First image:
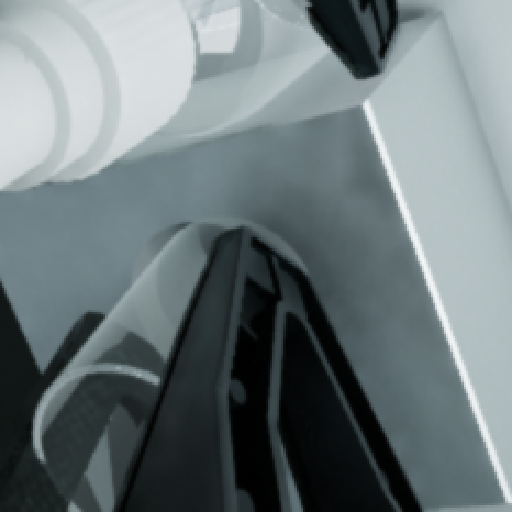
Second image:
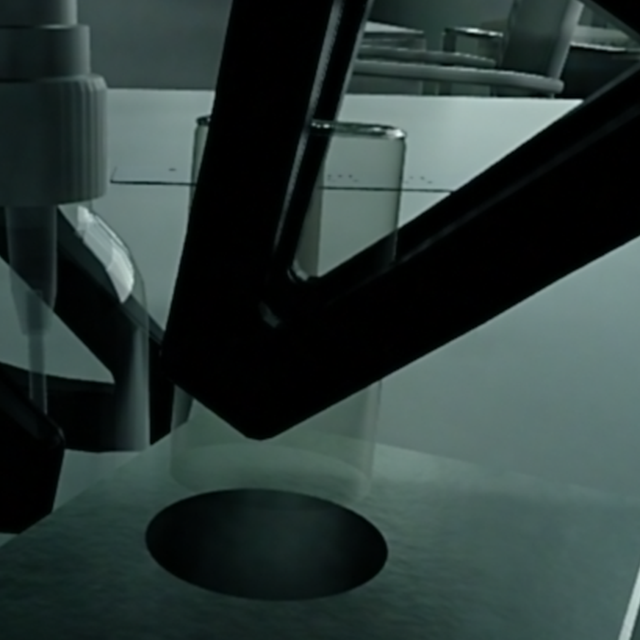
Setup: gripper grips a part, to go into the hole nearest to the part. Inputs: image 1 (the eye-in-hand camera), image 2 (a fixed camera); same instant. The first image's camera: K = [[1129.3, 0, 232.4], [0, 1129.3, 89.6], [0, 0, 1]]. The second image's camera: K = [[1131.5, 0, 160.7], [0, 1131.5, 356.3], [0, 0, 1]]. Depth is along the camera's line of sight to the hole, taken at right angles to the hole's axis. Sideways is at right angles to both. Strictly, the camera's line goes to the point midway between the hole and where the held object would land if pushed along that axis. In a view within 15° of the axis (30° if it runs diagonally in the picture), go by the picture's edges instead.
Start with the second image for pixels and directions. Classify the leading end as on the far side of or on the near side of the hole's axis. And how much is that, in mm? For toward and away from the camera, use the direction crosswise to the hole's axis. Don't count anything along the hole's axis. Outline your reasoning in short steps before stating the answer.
The second image: leading end at [268, 474], hole at [265, 539]
The first image: leading end at [233, 293], hole at [211, 304]
Let g be the gap along the axis, d the offset away from the second image's camera, and s the offset to the right in the second image
s ≈ 0.0 mm
In the second image it looks 7.5 mm out along the axis: 0.89 g + 0.45 d = 7.5
In the first image it looks -3.3 mm out along the axis: 0.62 g - 0.77 d + 0.15 s = -3.3
Solving: g = 4.4 mm, d = 7.9 mm
Answer: 7.9 mm to the far side

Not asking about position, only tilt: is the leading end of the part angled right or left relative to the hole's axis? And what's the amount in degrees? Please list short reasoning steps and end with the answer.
Leading end at [268, 474]
30 mm back along its center line: [292, 219]
If it were straight, that would be at [282, 222]
The difference has a component of 9.2 px right
At about 9.08 px/mm, that's 9.2 / 9.08 = 1.0 mm
Its back end leans asin(1.0 / 30) = 2° that way, so its leading end points left
Answer: 2° left

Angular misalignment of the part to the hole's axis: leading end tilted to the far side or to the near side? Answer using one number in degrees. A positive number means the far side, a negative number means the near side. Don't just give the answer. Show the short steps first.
If it were straight, the part would be seen about 66° from end-on
It's seen about 72° from end-on
Its back end leans 72 - 66 = 6° to the far side, so its leading end points to the near side
Answer: -6

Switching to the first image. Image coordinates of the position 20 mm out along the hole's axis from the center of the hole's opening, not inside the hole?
[151, 375]

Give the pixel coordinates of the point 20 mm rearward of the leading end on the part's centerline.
[186, 364]

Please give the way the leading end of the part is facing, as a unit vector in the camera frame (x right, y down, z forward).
[0.30, -0.29, 0.91]

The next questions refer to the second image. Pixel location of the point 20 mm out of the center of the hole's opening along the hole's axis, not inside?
[274, 370]

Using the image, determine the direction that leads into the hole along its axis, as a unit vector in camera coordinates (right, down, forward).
[-0.02, 0.95, 0.31]

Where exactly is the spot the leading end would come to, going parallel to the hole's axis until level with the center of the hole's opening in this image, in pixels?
[266, 508]

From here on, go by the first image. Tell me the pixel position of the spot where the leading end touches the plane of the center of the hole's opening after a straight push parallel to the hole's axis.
[245, 278]
